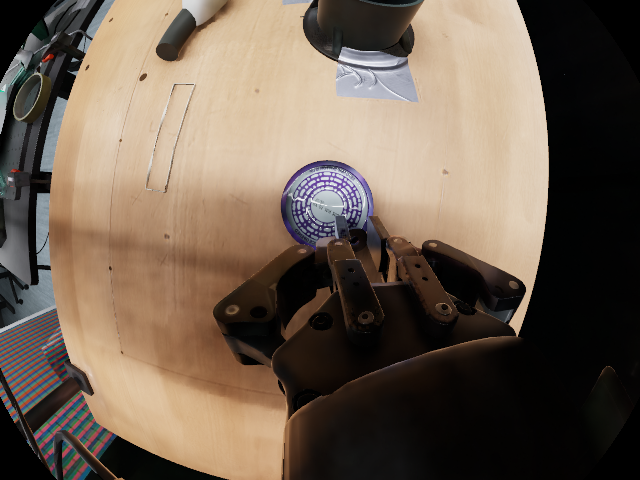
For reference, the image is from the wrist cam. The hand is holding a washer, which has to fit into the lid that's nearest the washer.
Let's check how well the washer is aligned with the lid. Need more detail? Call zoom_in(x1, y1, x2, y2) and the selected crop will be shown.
zoom_in(220, 110, 430, 320)
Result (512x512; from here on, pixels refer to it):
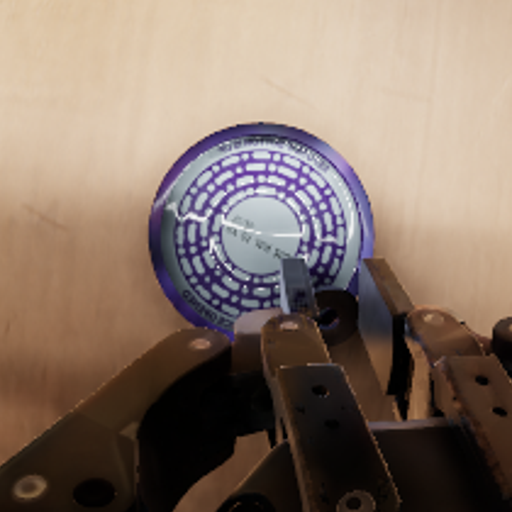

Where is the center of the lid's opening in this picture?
(262, 235)

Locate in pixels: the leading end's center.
(326, 315)

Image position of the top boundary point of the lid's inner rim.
(262, 134)

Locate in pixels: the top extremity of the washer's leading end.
(329, 285)

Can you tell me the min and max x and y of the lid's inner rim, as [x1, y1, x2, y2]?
[160, 134, 362, 336]

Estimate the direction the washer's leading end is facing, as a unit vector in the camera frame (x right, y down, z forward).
[-0.04, -0.54, 0.84]

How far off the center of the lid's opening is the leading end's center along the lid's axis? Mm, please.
Can't tell exactly when looking along the axis: roughly 0 to 8 mm. A side view would help.

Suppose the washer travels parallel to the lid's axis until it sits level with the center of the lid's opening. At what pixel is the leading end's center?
(323, 313)

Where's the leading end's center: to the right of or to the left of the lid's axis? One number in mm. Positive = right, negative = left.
18

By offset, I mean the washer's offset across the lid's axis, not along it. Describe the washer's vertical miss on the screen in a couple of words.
Too far down

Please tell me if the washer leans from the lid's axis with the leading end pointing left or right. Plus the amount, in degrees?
Unclear from this view: probably between 17 degrees left and 62 degrees right. A closer look or another angle would help.

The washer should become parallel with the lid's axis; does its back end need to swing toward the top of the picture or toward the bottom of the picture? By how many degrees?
Unclear from this view: somewhere between 94 degrees up and 15 degrees up. I'd look again from closer, or from another side.
